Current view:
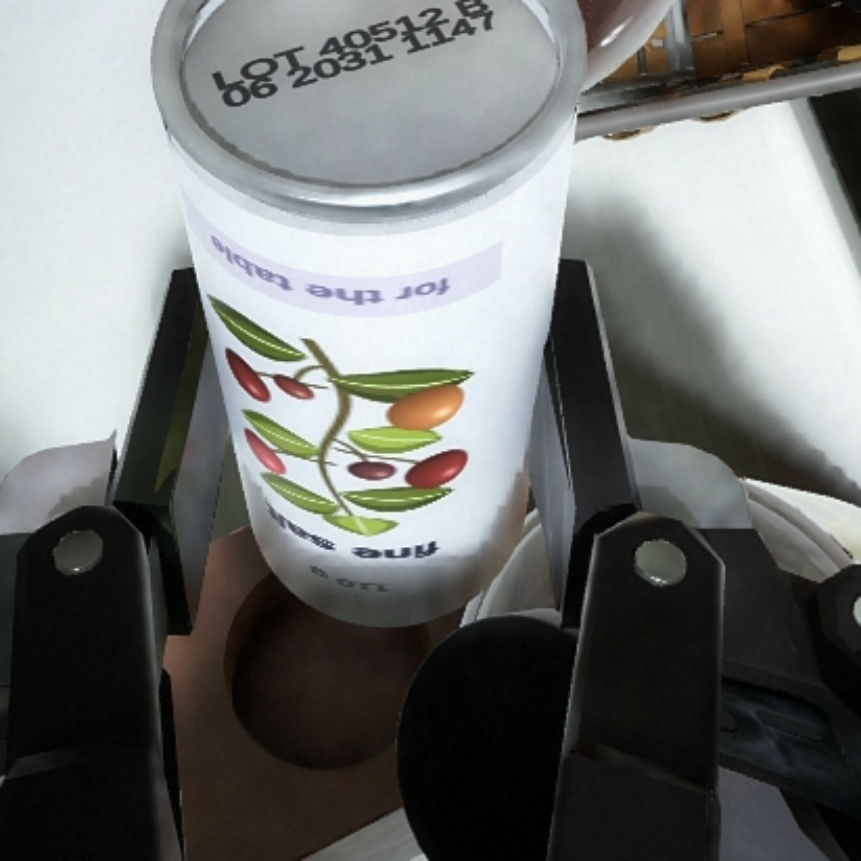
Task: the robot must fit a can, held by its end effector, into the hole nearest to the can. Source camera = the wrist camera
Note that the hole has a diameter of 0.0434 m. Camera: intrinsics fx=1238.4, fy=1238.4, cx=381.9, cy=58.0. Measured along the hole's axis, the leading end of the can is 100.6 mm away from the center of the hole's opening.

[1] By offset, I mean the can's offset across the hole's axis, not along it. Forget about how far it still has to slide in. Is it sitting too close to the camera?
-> Yes
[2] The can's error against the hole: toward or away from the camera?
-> Toward
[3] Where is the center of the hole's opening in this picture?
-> (327, 654)
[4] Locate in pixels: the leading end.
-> (387, 483)
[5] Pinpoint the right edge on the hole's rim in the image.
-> (431, 645)
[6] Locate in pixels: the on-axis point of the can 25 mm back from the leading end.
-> (383, 393)
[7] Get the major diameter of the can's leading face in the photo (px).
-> 279
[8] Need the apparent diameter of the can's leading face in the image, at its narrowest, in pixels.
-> 264
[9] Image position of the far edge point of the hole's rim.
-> (323, 552)
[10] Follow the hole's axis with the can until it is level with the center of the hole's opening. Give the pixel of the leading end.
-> (390, 721)
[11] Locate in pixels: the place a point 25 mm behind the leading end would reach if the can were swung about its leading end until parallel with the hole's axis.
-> (386, 392)
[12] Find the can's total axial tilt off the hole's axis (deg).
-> 1
